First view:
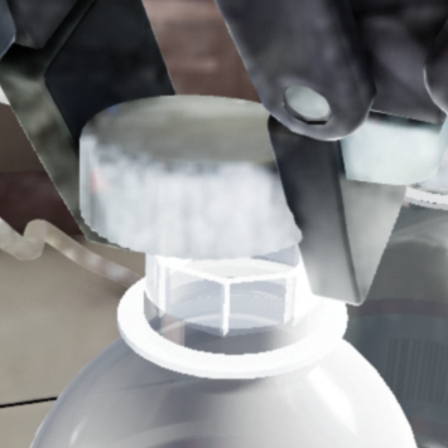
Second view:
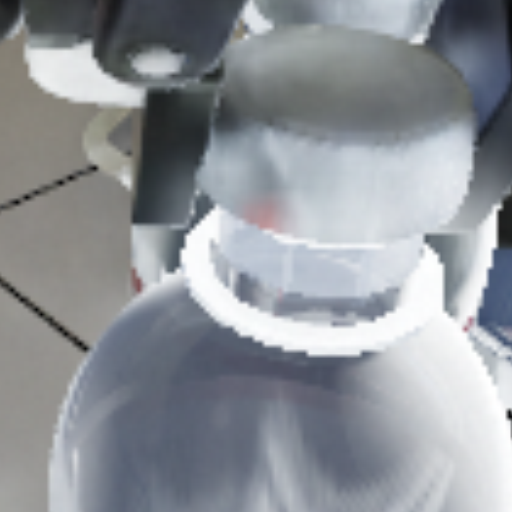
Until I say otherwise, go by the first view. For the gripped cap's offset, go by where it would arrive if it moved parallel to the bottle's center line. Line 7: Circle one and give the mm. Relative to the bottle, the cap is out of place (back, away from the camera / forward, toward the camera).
Forward, toward the camera, 5.4 mm
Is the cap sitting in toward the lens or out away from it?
in
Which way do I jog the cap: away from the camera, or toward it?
away
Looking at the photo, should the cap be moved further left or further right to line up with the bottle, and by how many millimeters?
Further right, 4.6 mm
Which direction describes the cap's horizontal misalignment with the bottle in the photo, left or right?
Left
